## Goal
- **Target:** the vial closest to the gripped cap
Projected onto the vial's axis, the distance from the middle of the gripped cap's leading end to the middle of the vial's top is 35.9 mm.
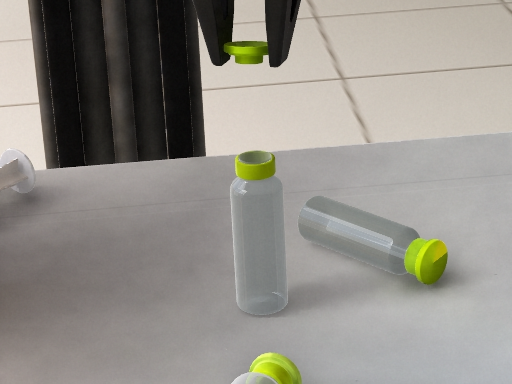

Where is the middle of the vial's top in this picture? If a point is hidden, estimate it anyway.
[255, 157]

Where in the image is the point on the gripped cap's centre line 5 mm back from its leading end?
[248, 48]

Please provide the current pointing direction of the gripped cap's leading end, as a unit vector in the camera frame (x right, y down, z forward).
[0.00, 0.98, 0.21]

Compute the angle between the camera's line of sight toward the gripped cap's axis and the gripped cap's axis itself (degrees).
82.9

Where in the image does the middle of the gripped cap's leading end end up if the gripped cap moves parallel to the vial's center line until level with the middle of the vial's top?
[253, 160]

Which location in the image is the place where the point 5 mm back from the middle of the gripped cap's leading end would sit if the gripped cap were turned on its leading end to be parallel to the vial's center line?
[248, 48]

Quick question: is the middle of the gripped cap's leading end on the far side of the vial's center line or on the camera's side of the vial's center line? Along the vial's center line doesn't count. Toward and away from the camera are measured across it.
Camera's side

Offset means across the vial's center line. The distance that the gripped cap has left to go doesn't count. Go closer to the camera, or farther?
Farther.

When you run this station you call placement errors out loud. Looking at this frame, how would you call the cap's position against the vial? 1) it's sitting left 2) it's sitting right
1

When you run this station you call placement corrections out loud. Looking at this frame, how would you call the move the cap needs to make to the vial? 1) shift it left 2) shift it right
2

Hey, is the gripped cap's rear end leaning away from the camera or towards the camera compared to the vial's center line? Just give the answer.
Away

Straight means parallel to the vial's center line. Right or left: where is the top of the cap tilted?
right

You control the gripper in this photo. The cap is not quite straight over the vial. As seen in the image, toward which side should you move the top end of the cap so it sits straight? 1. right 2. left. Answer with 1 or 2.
2
